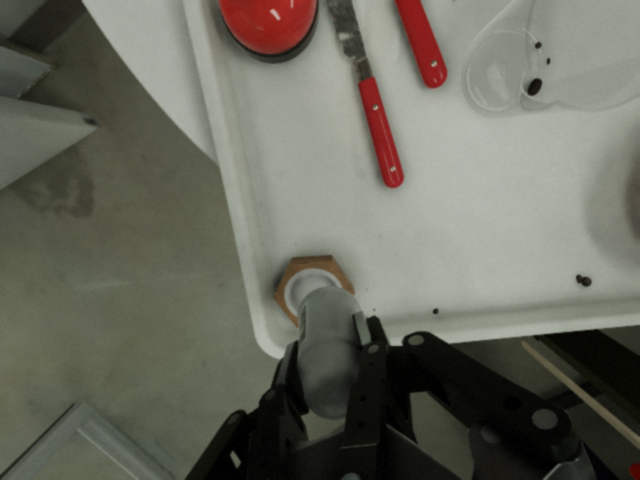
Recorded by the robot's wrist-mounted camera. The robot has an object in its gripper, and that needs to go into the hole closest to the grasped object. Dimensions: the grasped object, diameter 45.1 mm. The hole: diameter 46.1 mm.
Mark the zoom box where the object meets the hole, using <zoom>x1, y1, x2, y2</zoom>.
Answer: <zoom>210, 170, 450, 410</zoom>
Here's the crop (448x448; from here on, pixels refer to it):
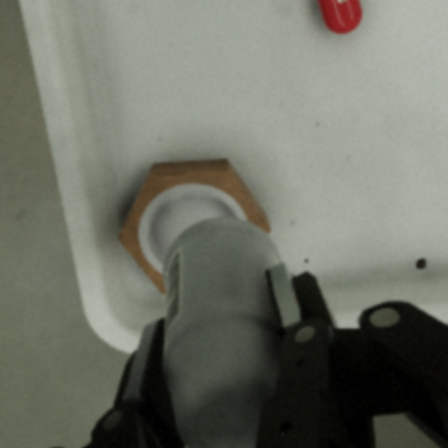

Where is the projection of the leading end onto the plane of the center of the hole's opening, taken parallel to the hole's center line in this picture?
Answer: [219, 207]

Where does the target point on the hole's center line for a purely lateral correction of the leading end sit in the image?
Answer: [190, 304]

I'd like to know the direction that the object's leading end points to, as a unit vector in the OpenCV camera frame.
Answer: [0.00, -0.26, 0.97]

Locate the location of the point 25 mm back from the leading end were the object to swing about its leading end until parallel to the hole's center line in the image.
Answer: [224, 311]

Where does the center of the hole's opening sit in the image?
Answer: [194, 235]

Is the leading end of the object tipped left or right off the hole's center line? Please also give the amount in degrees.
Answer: 0°

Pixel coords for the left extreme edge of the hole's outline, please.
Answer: [147, 234]

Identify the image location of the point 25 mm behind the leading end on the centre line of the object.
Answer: [225, 310]

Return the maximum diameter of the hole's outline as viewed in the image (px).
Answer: 93

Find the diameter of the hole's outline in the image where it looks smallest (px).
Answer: 84

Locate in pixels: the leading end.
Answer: [222, 270]

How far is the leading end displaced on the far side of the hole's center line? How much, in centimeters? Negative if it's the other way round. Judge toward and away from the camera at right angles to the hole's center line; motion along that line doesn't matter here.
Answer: -1.49

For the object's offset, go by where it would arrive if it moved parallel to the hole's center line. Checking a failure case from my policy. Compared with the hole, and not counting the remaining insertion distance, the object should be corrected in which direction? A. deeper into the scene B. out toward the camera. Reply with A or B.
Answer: A

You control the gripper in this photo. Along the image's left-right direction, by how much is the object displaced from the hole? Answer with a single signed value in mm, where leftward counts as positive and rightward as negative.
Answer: -12.5 mm

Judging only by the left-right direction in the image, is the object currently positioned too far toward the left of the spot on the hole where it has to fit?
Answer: No

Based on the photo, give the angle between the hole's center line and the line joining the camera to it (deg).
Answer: 28

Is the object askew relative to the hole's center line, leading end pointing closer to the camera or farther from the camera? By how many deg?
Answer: 1° farther
